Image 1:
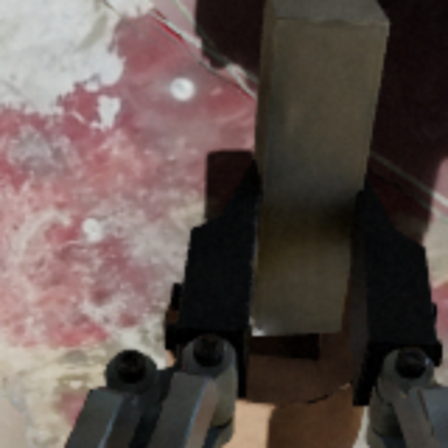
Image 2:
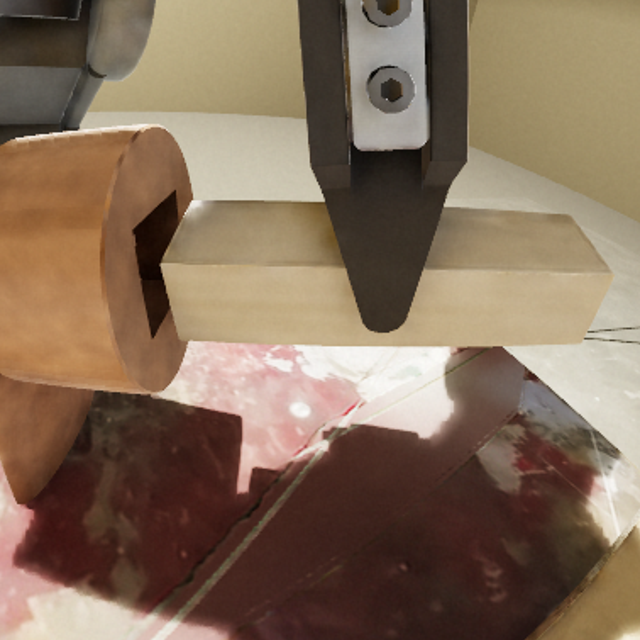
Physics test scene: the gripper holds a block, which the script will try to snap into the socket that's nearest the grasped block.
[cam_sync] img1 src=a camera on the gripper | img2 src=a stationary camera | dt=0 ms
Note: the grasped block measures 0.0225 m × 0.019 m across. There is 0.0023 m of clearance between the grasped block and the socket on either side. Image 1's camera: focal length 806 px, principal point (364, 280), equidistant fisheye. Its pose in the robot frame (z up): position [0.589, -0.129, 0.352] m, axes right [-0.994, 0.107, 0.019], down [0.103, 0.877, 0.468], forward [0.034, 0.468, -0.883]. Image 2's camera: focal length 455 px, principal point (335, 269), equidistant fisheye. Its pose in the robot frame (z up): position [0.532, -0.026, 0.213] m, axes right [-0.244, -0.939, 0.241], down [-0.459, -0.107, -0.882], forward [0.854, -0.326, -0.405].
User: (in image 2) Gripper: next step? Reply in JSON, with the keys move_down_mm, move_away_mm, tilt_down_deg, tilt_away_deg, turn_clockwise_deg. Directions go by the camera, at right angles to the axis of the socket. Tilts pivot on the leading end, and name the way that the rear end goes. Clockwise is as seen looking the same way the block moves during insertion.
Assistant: {"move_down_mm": -1.8, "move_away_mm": 4.9, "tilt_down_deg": -1, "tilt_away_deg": 0, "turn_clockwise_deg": 12}
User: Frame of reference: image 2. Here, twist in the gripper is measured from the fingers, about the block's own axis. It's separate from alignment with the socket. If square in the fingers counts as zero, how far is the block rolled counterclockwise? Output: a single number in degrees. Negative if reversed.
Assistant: 9
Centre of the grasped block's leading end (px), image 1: (291, 309)
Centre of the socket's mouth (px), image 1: (270, 323)
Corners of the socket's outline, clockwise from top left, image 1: (226, 289), (323, 299), (319, 360), (214, 350)
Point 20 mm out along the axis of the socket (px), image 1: (274, 266)
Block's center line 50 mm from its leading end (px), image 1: (309, 144)
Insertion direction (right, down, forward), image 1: [-0.12, 0.75, 0.65]
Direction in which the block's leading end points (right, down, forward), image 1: [-0.13, 0.76, 0.64]
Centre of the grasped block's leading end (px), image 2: (184, 267)
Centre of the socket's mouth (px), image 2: (163, 259)
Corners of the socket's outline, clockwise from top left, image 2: (132, 229), (175, 189), (185, 280), (152, 340)
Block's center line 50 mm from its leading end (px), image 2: (432, 274)
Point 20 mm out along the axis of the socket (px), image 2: (253, 259)
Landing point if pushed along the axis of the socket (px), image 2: (155, 267)
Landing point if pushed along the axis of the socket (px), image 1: (290, 326)
